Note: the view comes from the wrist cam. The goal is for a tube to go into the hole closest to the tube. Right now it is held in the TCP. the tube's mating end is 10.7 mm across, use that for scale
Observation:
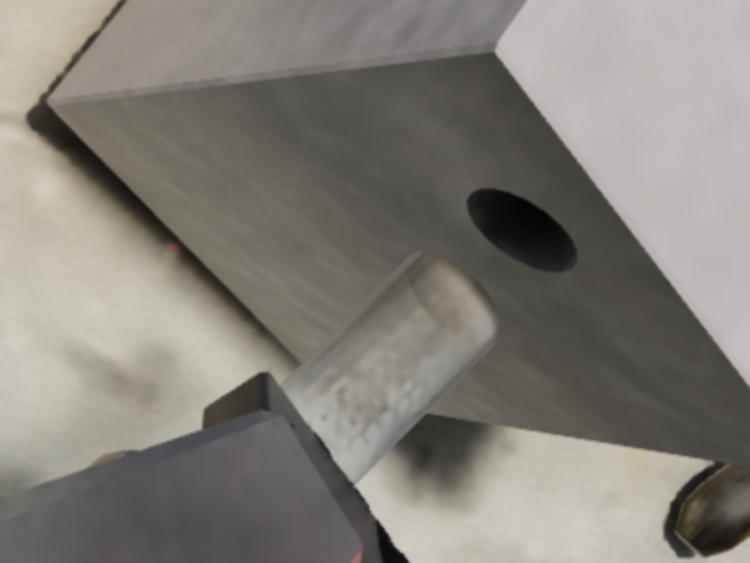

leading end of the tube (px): (453, 299)
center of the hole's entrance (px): (521, 231)
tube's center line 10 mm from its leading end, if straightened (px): (393, 387)
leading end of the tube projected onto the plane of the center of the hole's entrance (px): (507, 219)
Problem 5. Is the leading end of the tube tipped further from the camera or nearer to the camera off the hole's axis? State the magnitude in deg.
6° further
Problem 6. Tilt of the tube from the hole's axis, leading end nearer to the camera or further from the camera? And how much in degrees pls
6° further
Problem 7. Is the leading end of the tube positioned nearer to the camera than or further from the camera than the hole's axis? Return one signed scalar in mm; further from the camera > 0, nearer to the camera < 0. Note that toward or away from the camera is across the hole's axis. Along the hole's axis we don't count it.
-0.4
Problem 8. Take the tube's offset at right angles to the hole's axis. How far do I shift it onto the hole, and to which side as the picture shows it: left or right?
1.7 mm to the right
